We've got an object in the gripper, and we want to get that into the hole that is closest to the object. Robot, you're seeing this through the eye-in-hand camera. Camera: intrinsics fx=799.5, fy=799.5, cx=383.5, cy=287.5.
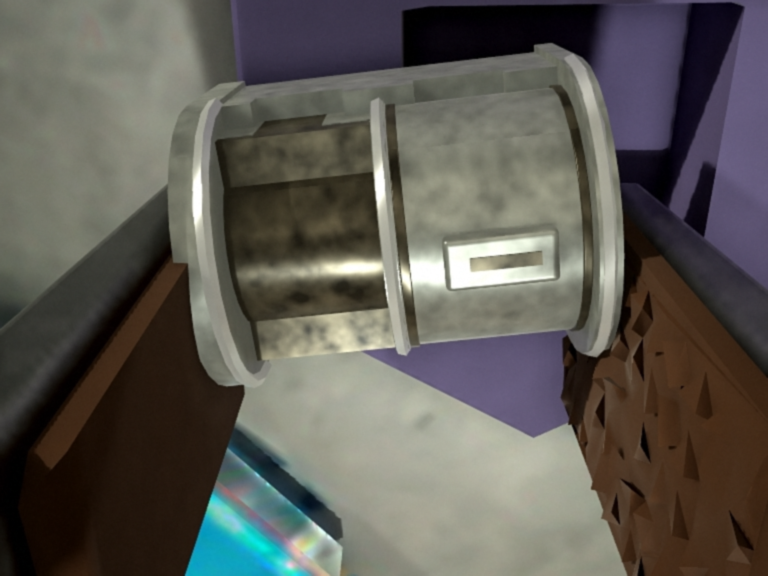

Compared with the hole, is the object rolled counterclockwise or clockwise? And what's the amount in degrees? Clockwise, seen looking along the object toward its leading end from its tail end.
6.1 degrees counterclockwise

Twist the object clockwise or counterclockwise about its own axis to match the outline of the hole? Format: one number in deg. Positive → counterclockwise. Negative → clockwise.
-6.1

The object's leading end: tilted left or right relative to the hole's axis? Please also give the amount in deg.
2.3 degrees left

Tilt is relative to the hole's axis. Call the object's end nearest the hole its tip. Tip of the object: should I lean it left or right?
Right.

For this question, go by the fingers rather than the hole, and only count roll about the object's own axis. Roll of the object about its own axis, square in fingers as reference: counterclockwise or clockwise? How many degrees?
7.2 degrees counterclockwise

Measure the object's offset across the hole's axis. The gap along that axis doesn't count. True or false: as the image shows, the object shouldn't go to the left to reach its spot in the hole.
True

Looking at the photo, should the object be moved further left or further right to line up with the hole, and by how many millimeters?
Further right, 19.7 mm

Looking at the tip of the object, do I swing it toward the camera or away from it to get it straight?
Toward
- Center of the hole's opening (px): (560, 137)
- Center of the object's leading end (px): (397, 187)
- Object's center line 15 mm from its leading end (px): (397, 226)
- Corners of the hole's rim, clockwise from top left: (401, 4), (745, 2), (701, 254), (401, 253)
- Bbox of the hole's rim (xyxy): [401, 2, 745, 254]
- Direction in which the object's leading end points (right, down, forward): [0.01, -0.37, 0.93]
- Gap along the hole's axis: 5.1 mm
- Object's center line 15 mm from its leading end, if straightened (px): (394, 236)
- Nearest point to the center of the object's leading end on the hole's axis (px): (568, 149)
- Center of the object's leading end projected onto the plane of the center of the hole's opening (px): (398, 174)
